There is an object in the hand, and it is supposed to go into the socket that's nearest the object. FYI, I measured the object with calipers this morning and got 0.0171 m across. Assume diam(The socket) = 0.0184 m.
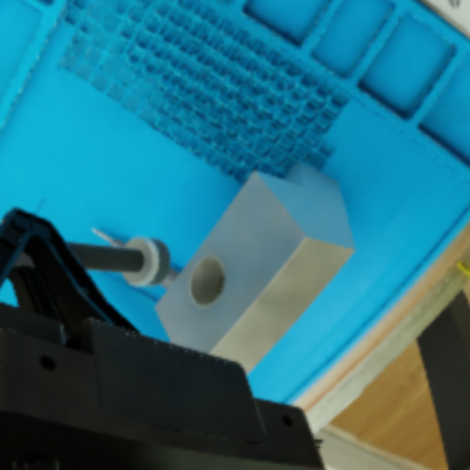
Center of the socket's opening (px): (206, 281)
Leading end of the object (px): (153, 262)
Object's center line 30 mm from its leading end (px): (88, 257)
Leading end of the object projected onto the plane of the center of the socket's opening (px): (214, 274)
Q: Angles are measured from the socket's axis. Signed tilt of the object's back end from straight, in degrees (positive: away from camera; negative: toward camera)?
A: -10°
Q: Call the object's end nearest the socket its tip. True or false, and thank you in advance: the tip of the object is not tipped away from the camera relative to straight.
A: False
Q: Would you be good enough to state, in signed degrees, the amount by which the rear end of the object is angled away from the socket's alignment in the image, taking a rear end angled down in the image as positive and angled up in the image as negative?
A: +5°
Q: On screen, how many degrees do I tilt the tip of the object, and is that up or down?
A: 5°, down
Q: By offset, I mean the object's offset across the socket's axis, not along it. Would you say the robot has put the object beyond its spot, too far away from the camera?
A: No
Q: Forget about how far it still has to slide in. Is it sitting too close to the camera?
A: Yes
